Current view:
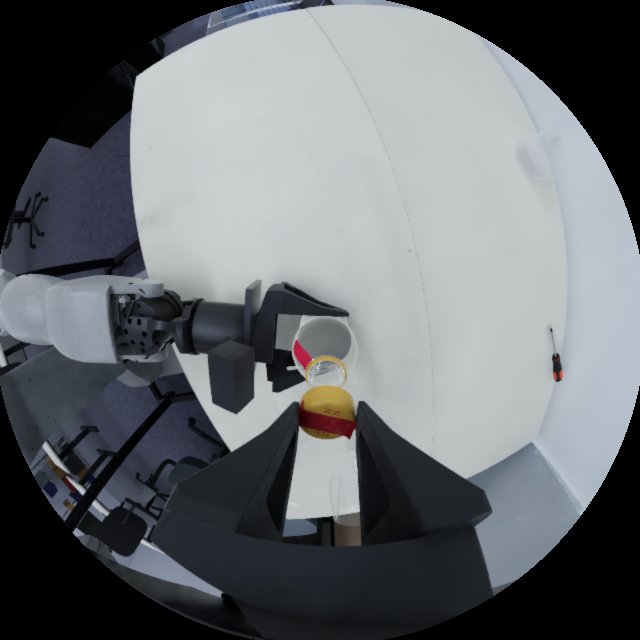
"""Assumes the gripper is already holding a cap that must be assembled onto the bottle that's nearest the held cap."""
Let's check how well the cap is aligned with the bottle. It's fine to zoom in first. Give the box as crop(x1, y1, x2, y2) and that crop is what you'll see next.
crop(250, 310, 390, 450)
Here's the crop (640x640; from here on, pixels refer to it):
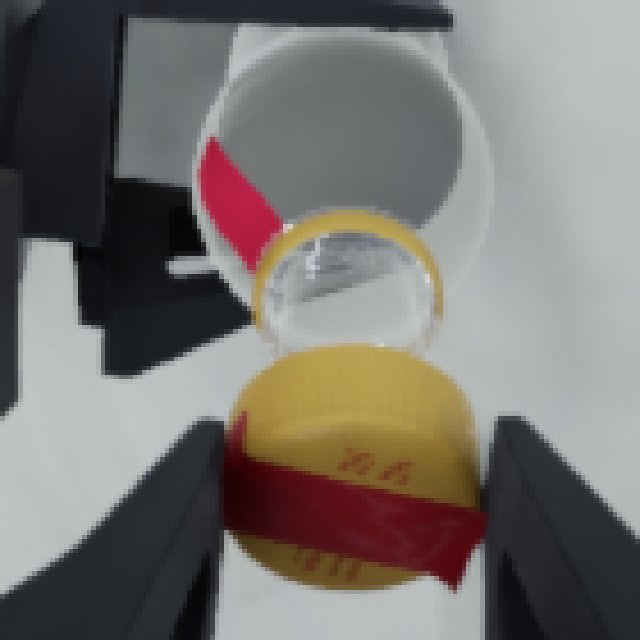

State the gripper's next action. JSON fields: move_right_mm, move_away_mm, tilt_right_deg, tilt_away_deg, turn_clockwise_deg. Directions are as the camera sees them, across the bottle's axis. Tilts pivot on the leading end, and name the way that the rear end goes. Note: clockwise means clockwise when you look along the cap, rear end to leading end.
{"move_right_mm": 0.1, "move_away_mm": 8.4, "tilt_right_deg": 2, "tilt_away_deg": -5, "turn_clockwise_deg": 0}

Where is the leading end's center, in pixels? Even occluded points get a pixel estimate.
[352, 439]

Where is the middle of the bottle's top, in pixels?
[350, 347]

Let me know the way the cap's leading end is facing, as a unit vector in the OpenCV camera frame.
[0.04, -0.37, 0.93]

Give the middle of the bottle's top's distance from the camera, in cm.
15.7 cm

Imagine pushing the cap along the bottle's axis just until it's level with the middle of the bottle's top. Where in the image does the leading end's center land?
[348, 300]

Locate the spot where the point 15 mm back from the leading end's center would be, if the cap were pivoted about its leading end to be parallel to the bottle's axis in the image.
[354, 523]

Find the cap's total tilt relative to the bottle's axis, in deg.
5.7°
